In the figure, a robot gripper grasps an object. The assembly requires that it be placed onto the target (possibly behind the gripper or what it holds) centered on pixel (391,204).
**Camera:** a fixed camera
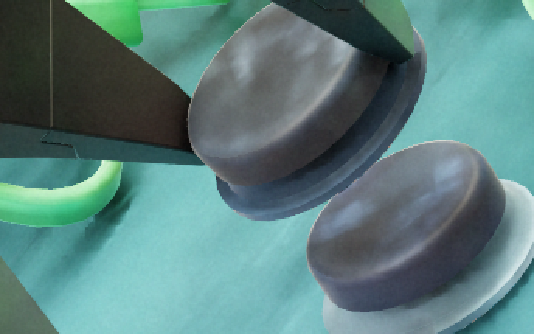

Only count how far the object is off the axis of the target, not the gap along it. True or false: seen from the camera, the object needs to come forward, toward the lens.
False

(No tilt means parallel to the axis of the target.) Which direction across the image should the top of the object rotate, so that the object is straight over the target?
Right

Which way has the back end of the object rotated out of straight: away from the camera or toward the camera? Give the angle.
Toward the camera, 4°

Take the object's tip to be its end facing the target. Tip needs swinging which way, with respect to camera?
Toward the camera.

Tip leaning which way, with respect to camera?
Away from the camera.

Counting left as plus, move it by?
-2 mm

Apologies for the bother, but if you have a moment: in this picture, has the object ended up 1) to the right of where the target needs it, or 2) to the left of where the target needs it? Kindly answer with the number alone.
2
